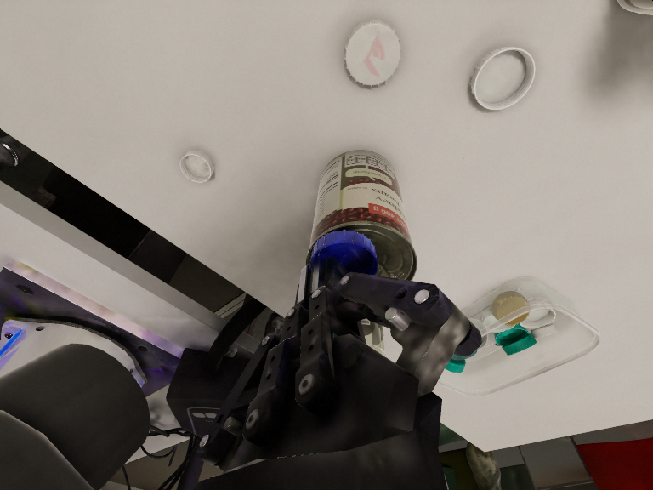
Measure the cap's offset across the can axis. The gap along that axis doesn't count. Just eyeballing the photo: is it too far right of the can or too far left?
It's too far left.

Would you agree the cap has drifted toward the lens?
Yes
